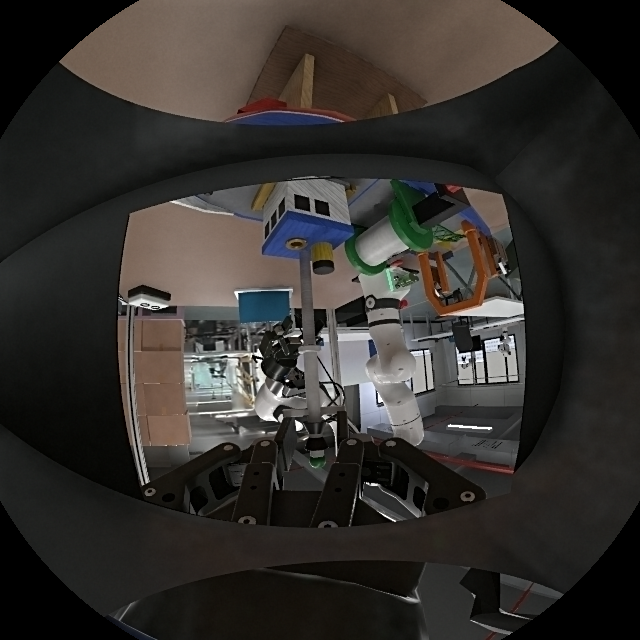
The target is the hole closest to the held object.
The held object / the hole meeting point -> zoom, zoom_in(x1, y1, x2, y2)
zoom_in(250, 210, 350, 310)
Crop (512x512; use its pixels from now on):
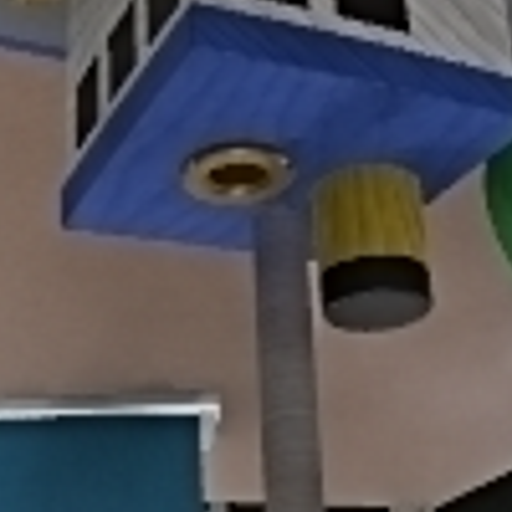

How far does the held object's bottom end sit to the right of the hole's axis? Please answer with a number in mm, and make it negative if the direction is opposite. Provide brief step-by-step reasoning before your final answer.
Leading end at x=278, y=210, hole at x=237, y=179
Gap along the axis ≈ 5.4 mm
Pushed straight in, it lands at x=276, y=178
Its miss has a component of 38.3 px to the right
Scale that way ≈ 6.76 px/mm
Offset = 38.3 / 6.76 = 5.7 mm
Answer: 5.7

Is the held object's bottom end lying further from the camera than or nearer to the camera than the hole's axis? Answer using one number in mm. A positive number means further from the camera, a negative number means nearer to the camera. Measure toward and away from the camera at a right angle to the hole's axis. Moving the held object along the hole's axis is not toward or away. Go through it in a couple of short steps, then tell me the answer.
Leading end at x=278, y=210, hole at x=237, y=179
Gap along the axis ≈ 5.4 mm
Pushed straight in, it lands at x=276, y=178
Its miss has a component of 1.0 px further from the camera
Scale that way ≈ 3.09 px/mm
Offset = 1.0 / 3.09 = 0.3 mm
Answer: 0.3

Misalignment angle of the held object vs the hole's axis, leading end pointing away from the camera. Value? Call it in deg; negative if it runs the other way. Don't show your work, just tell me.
5

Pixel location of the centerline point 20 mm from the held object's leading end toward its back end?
x=284, y=331

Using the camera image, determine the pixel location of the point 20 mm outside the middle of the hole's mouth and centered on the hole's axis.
x=245, y=303

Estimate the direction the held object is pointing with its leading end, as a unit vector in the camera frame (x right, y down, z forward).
[-0.07, -0.96, 0.27]
